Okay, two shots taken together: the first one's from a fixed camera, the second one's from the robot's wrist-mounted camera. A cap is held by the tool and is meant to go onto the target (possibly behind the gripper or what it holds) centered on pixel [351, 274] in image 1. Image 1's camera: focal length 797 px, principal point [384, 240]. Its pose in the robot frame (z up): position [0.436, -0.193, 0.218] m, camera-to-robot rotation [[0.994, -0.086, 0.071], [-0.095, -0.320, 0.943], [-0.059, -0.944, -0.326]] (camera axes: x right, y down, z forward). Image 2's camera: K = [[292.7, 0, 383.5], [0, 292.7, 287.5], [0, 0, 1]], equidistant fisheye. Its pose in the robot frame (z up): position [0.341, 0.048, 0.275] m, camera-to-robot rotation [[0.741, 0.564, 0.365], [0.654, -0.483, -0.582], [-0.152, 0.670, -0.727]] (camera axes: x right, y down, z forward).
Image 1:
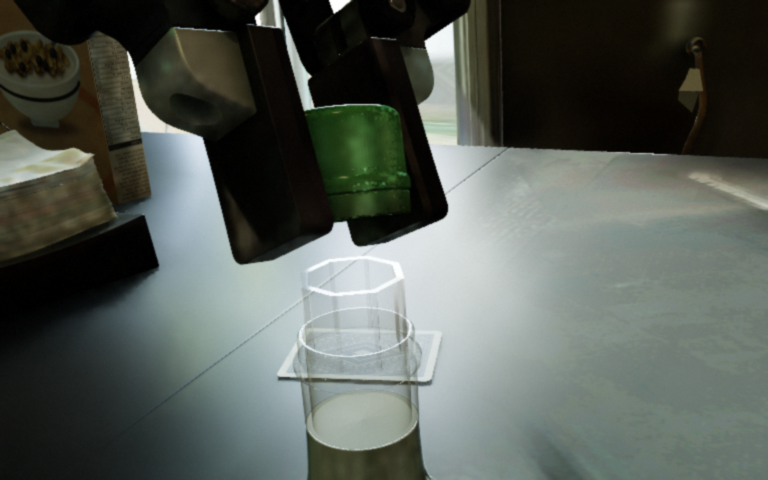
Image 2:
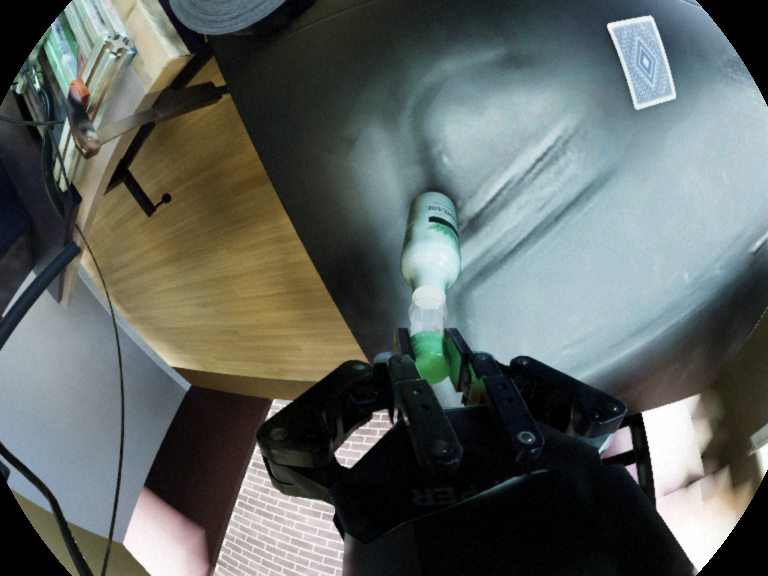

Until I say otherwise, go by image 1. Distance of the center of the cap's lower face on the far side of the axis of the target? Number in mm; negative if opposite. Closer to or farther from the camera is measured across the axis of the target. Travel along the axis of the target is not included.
0
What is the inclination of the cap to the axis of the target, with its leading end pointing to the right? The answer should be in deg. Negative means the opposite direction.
2
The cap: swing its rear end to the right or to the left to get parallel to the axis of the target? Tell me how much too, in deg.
2° right
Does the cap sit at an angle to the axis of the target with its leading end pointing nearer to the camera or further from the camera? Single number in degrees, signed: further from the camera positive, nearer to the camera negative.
-19
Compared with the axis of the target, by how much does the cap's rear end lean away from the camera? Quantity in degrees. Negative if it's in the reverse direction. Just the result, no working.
19
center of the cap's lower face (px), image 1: [344, 220]
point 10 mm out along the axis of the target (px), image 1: [347, 225]
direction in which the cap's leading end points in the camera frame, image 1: [0.11, 0.99, 0.01]
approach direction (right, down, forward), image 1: [0.06, 0.94, 0.33]
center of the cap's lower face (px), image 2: [425, 347]
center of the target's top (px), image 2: [426, 333]
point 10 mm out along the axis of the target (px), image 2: [425, 346]
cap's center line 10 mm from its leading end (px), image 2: [427, 359]
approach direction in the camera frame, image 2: [0.15, -0.67, 0.73]
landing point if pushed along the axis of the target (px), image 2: [426, 333]
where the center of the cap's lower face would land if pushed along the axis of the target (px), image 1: [348, 275]
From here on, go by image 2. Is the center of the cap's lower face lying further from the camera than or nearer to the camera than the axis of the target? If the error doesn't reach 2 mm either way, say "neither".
neither
